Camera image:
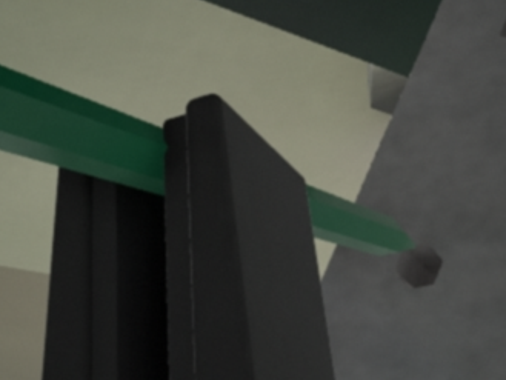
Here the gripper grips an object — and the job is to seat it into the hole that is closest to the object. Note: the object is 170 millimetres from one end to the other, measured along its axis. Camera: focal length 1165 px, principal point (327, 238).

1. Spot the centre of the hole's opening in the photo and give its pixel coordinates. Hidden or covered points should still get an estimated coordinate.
(418, 265)
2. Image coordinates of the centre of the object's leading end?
(413, 246)
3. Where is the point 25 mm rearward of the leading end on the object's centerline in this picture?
(372, 232)
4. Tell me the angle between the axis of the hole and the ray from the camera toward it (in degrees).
24
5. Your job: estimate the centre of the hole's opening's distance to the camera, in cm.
22.5 cm
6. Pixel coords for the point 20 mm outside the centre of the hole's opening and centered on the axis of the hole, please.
(384, 235)
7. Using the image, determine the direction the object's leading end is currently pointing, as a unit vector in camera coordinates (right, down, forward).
[0.35, 0.10, 0.93]
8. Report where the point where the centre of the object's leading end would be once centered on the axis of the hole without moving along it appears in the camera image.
(414, 262)
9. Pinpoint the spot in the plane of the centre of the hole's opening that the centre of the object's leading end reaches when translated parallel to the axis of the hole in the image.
(416, 249)
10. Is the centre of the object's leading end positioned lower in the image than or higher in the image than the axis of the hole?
Higher
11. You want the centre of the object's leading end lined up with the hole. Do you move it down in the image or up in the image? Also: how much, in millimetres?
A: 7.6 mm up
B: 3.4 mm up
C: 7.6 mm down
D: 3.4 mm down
D
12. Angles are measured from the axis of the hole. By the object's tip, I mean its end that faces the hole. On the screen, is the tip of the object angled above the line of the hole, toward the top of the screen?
Yes
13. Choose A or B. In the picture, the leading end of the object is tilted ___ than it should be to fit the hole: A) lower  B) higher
B
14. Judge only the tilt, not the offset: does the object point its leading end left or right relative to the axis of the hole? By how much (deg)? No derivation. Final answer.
0°
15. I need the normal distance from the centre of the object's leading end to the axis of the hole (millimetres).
3.4
